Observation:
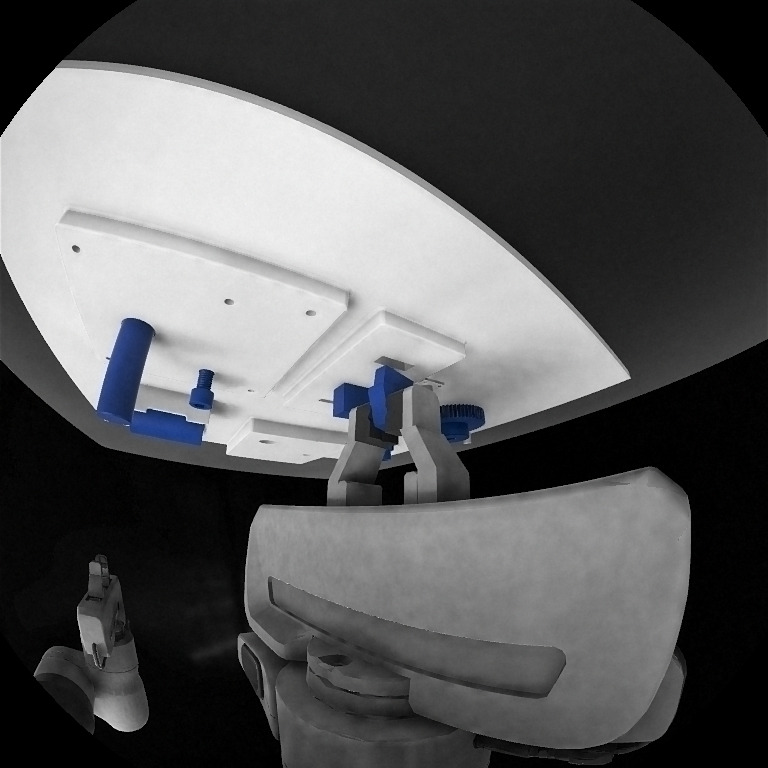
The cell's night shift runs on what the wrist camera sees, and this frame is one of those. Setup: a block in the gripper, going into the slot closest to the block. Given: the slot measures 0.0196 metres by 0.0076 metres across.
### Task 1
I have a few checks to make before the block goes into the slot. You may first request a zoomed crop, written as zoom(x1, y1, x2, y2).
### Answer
zoom(330, 320, 430, 420)
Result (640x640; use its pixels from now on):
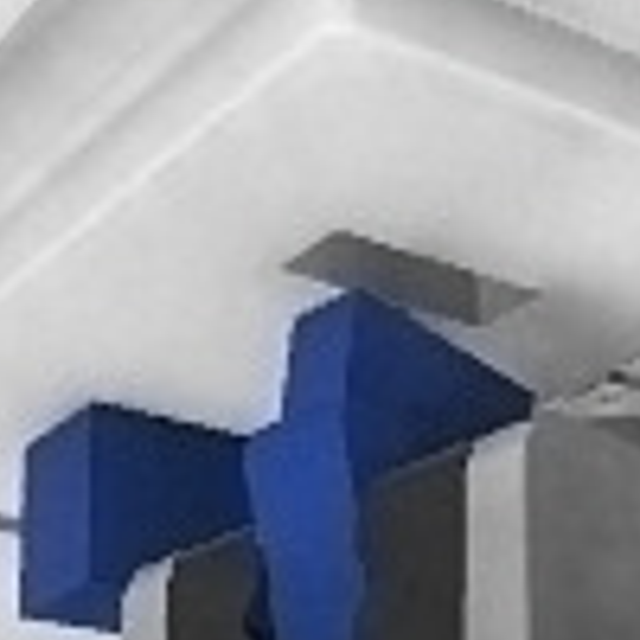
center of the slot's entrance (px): [413, 283]
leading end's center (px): [416, 356]
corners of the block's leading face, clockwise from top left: [292, 318], [357, 285], [535, 394], [470, 421]
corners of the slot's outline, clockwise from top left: [276, 271], [336, 231], [545, 295], [482, 331]
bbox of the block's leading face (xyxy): [292, 285, 535, 421]
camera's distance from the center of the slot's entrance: 15.1 cm
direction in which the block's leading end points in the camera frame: [0.10, -0.86, 0.49]
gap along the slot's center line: 8 mm
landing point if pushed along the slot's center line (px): [411, 262]
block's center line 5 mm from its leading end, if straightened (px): [419, 421]

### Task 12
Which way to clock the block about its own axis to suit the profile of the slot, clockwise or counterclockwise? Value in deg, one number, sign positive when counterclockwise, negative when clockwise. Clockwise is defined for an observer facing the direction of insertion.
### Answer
7

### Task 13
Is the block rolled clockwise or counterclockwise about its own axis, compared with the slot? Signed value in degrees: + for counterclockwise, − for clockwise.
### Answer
-7

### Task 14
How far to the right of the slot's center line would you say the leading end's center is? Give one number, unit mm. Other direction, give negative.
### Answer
0

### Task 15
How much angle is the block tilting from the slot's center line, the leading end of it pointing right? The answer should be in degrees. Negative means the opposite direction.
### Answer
7

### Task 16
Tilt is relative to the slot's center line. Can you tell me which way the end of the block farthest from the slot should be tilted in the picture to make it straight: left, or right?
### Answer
Right

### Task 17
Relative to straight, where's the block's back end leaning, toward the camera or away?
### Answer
It's leaning toward the camera.
